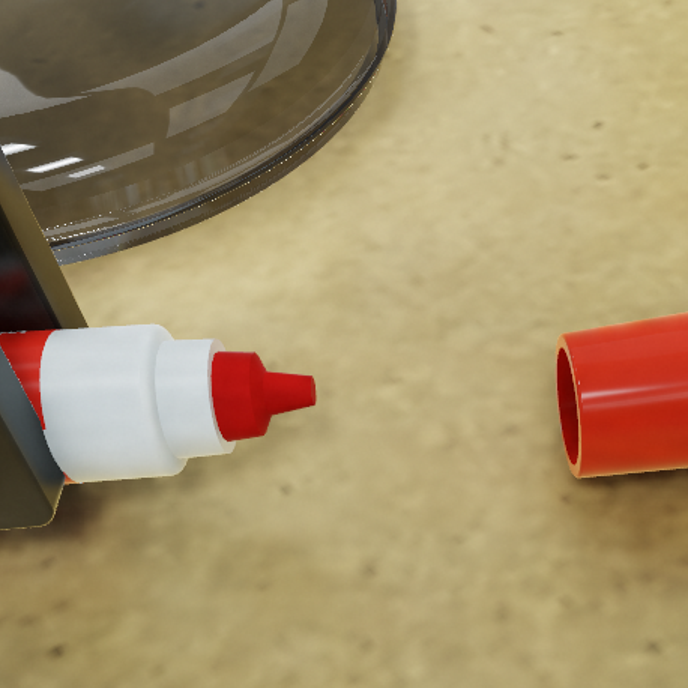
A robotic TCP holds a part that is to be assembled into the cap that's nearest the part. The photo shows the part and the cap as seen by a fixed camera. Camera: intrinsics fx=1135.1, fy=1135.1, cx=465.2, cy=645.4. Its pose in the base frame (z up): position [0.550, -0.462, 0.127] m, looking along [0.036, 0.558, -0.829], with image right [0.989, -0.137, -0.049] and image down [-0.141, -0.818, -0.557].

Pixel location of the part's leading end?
(313, 390)
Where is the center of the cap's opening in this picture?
(567, 406)
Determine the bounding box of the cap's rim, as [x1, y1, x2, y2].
[556, 347, 579, 465]
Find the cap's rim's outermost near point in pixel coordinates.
(577, 406)
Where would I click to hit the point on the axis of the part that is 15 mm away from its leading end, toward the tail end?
(178, 399)
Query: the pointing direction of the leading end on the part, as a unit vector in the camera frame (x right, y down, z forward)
[1.00, -0.06, -0.05]
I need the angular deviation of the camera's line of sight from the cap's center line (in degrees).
81.2
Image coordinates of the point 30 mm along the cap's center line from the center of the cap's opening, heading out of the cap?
(307, 441)
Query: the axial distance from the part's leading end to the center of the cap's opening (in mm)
28.2
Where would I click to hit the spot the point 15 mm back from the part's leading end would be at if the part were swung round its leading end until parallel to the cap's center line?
(176, 408)
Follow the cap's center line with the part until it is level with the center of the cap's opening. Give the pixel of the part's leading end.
(567, 357)
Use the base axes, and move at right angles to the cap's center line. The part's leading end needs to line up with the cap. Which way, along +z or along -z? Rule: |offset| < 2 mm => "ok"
-z
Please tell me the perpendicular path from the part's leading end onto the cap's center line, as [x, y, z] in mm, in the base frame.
[0.0, -1.0, -6.5]
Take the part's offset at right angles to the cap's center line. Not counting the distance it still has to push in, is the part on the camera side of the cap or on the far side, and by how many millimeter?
On the camera side, 3.8 mm.
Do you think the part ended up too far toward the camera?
Yes
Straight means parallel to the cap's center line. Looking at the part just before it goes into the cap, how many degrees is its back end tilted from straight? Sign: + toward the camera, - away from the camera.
-6.1°
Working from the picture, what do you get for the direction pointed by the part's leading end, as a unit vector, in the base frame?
[0.99, -0.12, 0.03]
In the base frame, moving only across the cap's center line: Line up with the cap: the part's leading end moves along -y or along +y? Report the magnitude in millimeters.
1.0 mm -y
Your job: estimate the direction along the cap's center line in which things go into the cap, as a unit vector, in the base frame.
[1.00, 0.00, 0.00]
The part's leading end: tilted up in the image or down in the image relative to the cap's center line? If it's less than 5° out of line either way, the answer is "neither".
neither
